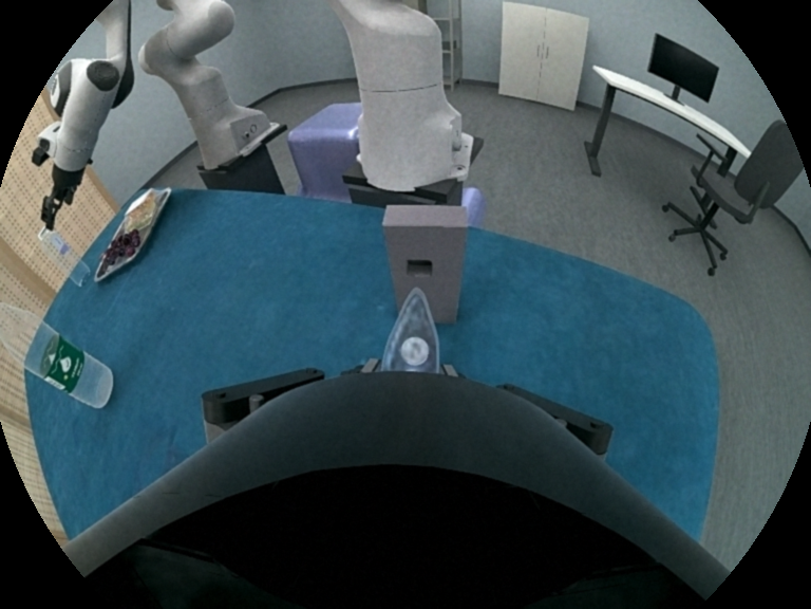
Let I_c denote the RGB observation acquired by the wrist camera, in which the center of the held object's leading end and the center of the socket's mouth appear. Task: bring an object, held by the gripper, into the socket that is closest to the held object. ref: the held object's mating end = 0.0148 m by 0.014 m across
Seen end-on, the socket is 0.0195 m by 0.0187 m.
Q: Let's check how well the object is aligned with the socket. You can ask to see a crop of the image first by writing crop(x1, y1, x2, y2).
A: crop(360, 250, 490, 380)
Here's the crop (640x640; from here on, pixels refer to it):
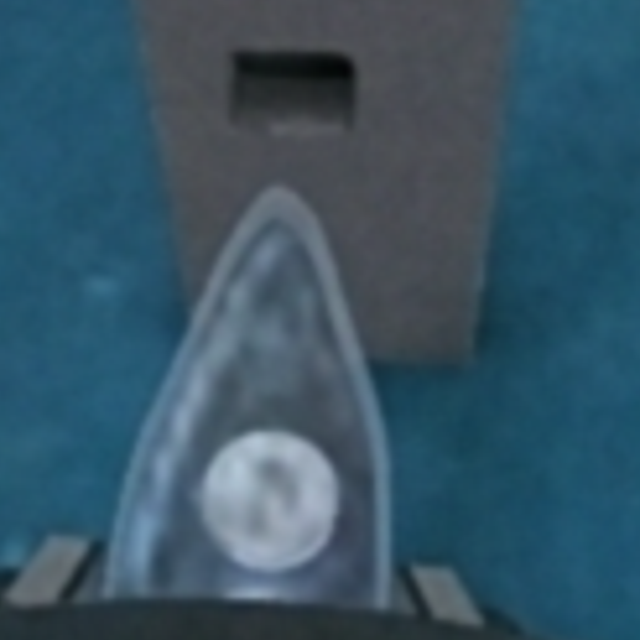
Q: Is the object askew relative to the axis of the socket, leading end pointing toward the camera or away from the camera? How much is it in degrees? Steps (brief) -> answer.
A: Leading end at (279, 204)
50 mm back along its center line: (249, 552)
If it were straight, that would be at (245, 540)
The difference has a component of 13.2 px away from the camera
At about 3.03 px/mm, that's 13.2 / 3.03 = 4.4 mm
Its tail end leans asin(4.4 / 50) = 5° that way, so its leading end points toward the camera
Answer: Toward, 5°
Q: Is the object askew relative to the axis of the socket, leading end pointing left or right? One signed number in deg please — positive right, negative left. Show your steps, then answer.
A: Leading end at (279, 204)
50 mm back along its center line: (249, 552)
If it were straight, that would be at (245, 540)
The difference has a component of 4.8 px right
At about 8.18 px/mm, that's 4.8 / 8.18 = 0.6 mm
Its tail end leans asin(0.6 / 50) = 1° that way, so its leading end points left
Answer: -1
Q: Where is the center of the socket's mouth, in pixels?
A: (289, 93)
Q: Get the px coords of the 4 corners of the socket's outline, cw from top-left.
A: (219, 49), (355, 53), (356, 135), (228, 131)
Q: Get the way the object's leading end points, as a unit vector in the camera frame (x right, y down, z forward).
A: [0.09, -0.88, 0.47]
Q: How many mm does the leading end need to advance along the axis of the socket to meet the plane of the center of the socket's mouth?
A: 20.4 mm
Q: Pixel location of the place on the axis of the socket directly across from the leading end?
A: (279, 205)
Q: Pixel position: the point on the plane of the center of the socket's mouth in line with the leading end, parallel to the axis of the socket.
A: (289, 92)
